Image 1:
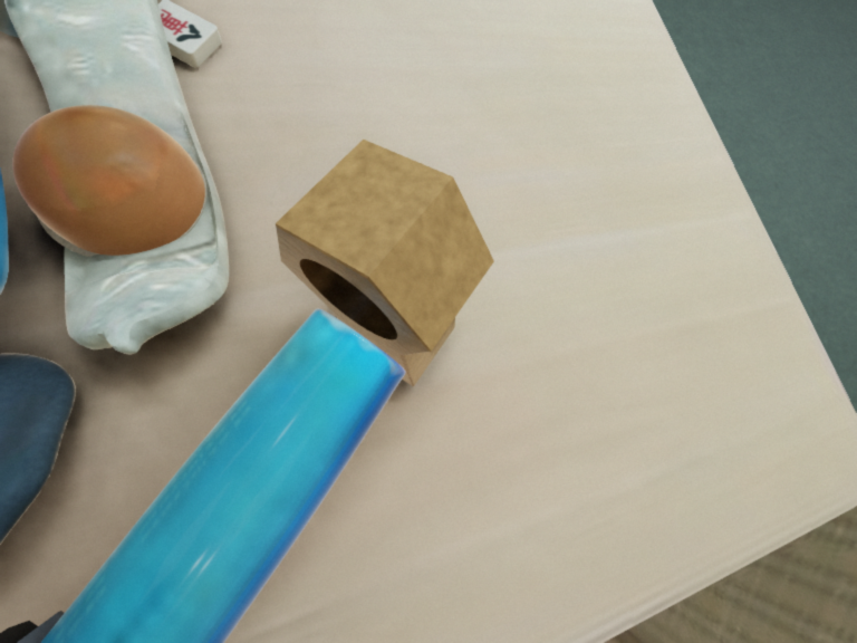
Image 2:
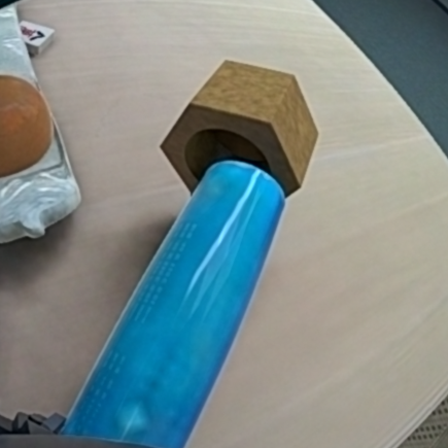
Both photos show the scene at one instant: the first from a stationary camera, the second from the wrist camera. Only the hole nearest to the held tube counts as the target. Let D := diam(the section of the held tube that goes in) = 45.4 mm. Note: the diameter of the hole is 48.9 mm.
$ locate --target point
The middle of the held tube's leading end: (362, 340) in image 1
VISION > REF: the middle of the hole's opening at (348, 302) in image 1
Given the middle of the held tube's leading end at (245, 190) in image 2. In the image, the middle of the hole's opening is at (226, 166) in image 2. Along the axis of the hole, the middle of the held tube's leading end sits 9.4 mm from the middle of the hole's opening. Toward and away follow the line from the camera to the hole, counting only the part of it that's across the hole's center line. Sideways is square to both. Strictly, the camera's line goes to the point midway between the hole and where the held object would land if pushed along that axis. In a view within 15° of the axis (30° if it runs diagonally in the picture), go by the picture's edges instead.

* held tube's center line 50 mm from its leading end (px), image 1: (279, 450)
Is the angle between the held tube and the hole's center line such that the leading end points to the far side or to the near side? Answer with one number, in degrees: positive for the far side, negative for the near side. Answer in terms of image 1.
-6.2
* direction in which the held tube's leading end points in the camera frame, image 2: [0.40, -0.76, 0.52]
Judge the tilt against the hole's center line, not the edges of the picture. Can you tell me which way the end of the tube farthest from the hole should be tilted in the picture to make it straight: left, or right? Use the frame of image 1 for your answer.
Left
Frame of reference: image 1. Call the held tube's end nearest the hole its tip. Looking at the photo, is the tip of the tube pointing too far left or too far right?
It's pointing too far left.
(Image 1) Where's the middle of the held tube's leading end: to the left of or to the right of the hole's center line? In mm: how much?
right, 13.7 mm
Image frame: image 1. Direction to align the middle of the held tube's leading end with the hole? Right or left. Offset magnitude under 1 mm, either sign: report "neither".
left
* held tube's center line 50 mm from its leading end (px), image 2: (204, 274)
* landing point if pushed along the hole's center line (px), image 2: (251, 177)
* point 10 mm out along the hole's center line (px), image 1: (333, 321)
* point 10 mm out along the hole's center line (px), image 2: (219, 179)
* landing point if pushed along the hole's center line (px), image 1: (377, 322)
